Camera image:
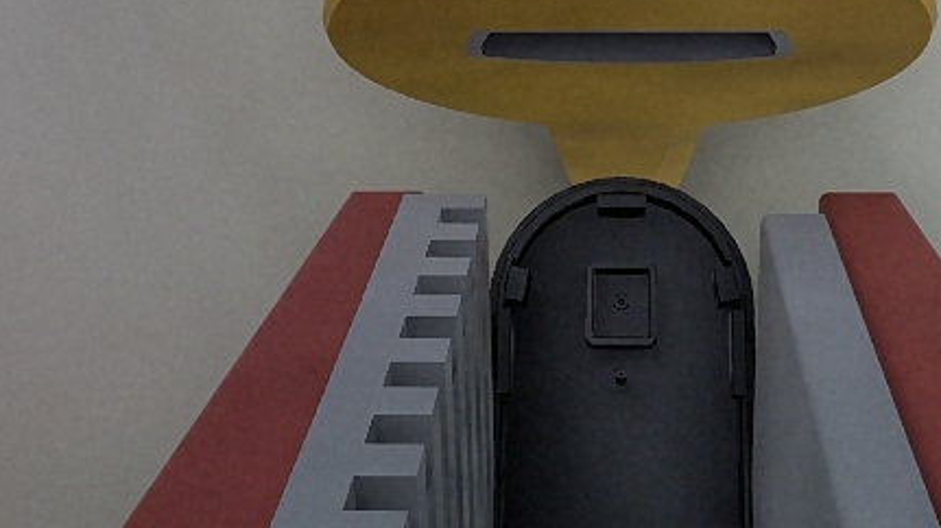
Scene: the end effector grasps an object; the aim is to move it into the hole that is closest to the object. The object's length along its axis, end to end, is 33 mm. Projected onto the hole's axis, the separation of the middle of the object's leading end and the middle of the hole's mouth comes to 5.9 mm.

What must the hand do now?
Move the object 4.6 mm towards the camera. Then slide it straight in.
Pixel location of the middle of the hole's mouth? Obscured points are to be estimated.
(628, 47)
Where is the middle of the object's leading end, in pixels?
(621, 176)
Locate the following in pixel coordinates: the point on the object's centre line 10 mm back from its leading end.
(621, 358)
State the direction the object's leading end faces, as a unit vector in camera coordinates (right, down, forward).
[0.01, -0.96, 0.29]
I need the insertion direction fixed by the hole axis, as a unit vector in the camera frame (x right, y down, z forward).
[0.01, -0.96, 0.27]
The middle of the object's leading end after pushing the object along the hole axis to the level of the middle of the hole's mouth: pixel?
(621, 74)
